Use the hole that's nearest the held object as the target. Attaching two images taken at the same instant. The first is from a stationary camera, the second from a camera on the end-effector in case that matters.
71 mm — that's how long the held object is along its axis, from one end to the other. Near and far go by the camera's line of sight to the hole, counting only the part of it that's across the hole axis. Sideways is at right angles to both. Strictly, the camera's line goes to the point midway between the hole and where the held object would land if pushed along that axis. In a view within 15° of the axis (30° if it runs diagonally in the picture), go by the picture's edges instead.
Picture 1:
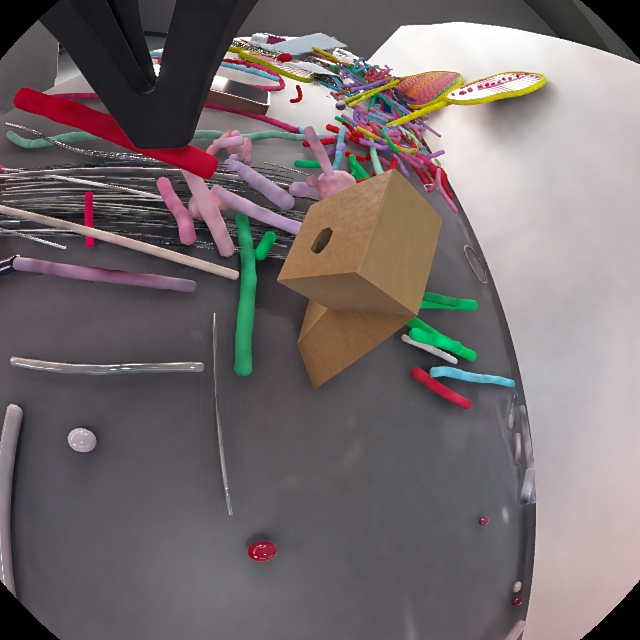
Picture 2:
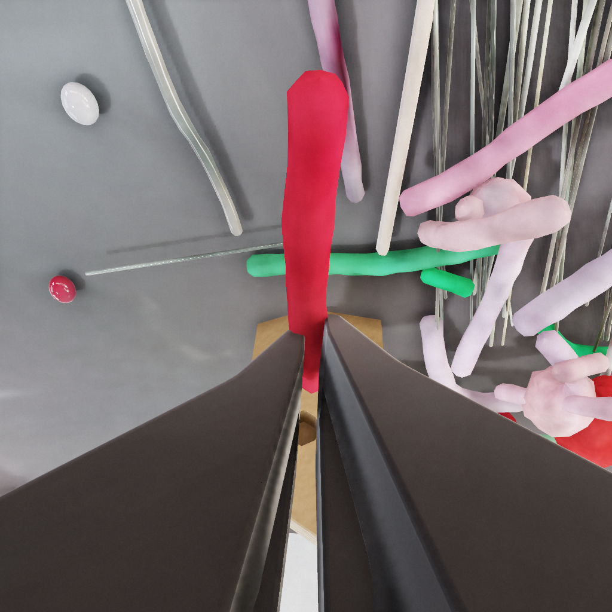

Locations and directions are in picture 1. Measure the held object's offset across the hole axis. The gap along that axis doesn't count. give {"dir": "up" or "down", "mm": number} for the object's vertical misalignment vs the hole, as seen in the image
{"dir": "up", "mm": 1.2}
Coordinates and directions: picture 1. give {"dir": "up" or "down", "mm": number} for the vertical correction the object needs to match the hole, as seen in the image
{"dir": "down", "mm": 1.2}
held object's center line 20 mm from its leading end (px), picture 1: [148, 140]
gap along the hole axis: 0.0345 m
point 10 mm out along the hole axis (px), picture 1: [292, 222]
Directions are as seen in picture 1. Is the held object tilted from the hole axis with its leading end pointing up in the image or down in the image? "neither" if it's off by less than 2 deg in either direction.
up
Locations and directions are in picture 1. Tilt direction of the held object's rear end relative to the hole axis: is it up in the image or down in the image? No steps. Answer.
down
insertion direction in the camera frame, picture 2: [0.00, 0.48, 0.87]
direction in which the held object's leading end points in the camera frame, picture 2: [0.00, 0.55, 0.84]
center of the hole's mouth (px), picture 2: [303, 427]
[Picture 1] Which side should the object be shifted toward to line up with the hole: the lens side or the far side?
the lens side
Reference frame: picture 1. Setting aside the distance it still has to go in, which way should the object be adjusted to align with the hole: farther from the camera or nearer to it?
Nearer
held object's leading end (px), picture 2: [312, 383]
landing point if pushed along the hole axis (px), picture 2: [310, 428]
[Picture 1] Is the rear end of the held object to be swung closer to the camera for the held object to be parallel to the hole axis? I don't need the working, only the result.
yes
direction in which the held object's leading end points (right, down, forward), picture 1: [0.80, 0.34, 0.48]
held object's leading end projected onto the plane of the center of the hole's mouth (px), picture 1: [321, 236]
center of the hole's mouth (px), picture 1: [321, 240]
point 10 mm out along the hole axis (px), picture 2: [303, 416]
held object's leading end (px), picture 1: [216, 170]
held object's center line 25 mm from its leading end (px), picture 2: [313, 321]
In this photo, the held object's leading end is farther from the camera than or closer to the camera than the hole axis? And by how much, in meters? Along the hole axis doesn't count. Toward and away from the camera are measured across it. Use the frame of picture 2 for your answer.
0.0002 m closer
